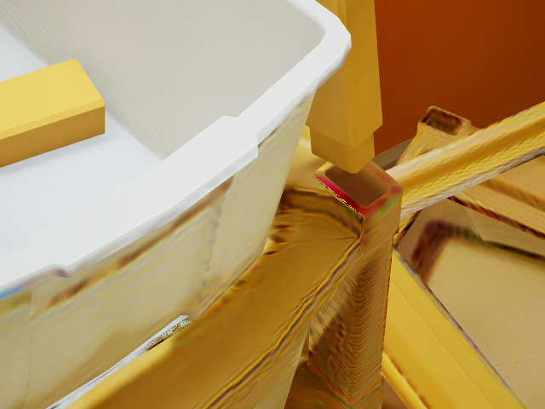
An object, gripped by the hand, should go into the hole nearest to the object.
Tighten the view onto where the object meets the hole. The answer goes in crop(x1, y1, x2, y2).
crop(190, 20, 430, 260)
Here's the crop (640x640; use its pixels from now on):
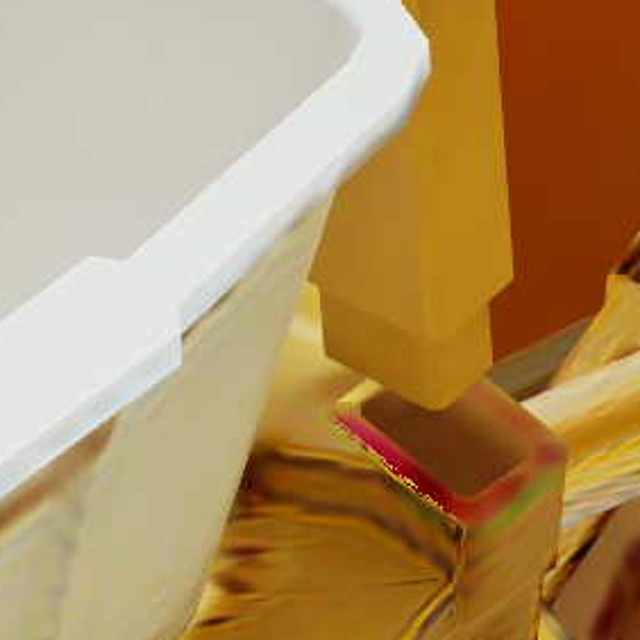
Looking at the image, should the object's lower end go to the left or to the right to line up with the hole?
right
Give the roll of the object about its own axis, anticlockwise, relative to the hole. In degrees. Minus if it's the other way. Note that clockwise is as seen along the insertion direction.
+8
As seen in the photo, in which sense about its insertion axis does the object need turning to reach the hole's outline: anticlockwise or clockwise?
clockwise
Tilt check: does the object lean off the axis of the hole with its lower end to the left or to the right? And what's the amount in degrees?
right, 6 degrees
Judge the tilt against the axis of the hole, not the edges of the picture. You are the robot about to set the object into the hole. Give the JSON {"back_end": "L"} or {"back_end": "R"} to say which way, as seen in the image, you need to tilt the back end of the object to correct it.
{"back_end": "R"}
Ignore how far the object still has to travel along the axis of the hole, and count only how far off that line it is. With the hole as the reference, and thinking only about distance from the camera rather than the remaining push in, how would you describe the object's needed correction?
Closer to the camera
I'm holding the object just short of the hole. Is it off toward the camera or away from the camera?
It's off away from the camera.
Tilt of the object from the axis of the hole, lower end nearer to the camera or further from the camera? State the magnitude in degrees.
nearer, 5 degrees
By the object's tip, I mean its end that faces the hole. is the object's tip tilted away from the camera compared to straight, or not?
no
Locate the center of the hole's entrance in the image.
(446, 430)
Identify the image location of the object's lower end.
(407, 355)
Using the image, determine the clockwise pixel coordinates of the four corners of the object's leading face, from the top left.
(317, 352), (377, 298), (498, 359), (438, 414)
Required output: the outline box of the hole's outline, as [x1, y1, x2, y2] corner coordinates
[351, 357, 540, 503]
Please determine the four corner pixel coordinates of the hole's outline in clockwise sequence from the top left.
(351, 409), (426, 357), (540, 450), (465, 503)
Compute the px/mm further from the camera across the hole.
4.6
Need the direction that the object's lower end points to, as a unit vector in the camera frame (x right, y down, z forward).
[0.09, 0.71, 0.70]
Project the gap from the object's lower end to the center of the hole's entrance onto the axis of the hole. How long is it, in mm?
5 mm
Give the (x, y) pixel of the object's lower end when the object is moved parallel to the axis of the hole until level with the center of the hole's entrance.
(406, 375)
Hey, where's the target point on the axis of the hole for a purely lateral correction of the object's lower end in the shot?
(447, 410)
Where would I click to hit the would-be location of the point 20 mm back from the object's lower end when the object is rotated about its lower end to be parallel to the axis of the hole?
(412, 275)
